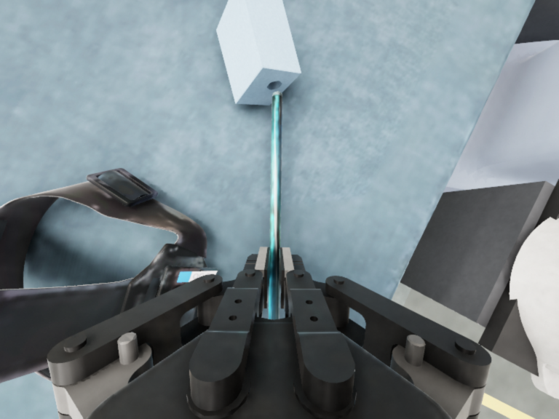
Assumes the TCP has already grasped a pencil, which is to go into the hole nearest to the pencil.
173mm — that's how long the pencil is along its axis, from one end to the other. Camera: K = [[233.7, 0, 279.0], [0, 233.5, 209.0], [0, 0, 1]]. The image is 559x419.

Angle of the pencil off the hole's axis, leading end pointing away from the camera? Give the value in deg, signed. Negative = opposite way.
2
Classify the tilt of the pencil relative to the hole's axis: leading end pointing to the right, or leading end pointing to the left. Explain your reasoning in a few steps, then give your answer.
Leading end at [277, 93]
50 mm back along its center line: [276, 166]
If it were straight, that would be at [295, 164]
The difference has a component of 19.5 px to the left
At about 1.47 px/mm, that's 19.5 / 1.47 = 13.3 mm
Its rear end leans asin(13.3 / 50) = 15° that way, so its leading end points to the right
Final answer: Right
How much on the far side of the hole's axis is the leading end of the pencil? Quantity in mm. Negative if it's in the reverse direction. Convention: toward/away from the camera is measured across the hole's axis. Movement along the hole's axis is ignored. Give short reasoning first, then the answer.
Leading end at [277, 93], hole at [274, 85]
Gap along the axis ≈ 8.5 mm
Pushed straight in, it lands at [274, 81]
Its miss has a component of 4.2 px nearer to the camera
Scale that way ≈ 0.75 px/mm
Offset = 4.2 / 0.75 = 5.6 mm
Final answer: -5.6
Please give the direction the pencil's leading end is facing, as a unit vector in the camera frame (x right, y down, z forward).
[0.02, -1.00, 0.01]
